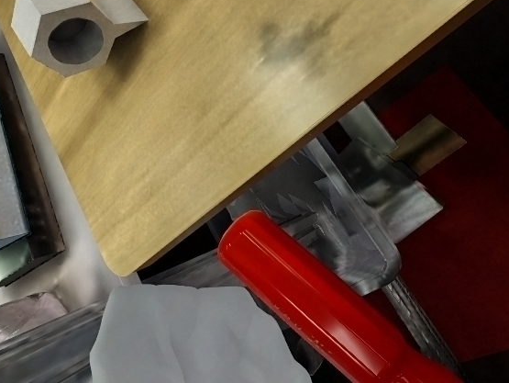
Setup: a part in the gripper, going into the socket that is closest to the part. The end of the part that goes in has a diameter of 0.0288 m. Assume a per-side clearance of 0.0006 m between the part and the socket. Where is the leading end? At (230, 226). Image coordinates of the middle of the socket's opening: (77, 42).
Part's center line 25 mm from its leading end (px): (273, 264)
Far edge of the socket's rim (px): (90, 59)
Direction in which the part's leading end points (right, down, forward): [-0.75, -0.61, 0.25]
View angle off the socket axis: 41.2°
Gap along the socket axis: 132.1 mm
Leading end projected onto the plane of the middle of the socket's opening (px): (98, 46)
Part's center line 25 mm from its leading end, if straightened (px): (264, 273)
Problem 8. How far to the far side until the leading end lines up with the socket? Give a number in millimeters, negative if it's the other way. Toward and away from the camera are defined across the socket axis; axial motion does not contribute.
-9.8
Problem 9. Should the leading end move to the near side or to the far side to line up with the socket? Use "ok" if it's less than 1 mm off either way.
Near side
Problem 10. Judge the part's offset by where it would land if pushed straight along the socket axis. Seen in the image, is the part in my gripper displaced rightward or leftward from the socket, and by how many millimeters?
Rightward, 8.2 mm
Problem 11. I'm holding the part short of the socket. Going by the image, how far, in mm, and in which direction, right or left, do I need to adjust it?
8.2 mm, left
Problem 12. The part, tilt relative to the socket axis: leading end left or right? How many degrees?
11.9° left
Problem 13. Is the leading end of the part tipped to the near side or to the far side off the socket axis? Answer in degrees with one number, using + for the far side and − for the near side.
-2.3
